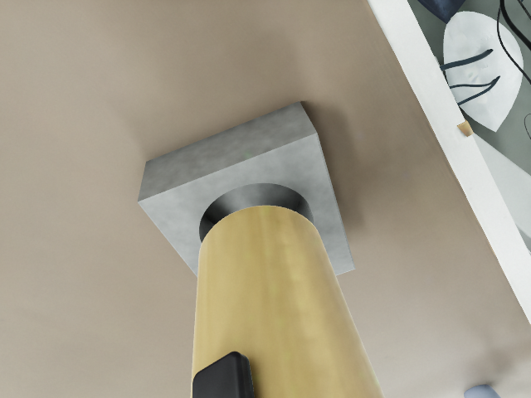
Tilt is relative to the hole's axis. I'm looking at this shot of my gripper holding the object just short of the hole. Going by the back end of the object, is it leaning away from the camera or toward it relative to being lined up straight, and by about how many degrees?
Toward the camera, 6.4°

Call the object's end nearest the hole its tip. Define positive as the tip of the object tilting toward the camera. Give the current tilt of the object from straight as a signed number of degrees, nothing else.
-6.4

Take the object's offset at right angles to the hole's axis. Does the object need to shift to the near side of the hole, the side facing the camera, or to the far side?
far

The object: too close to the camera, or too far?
Too close
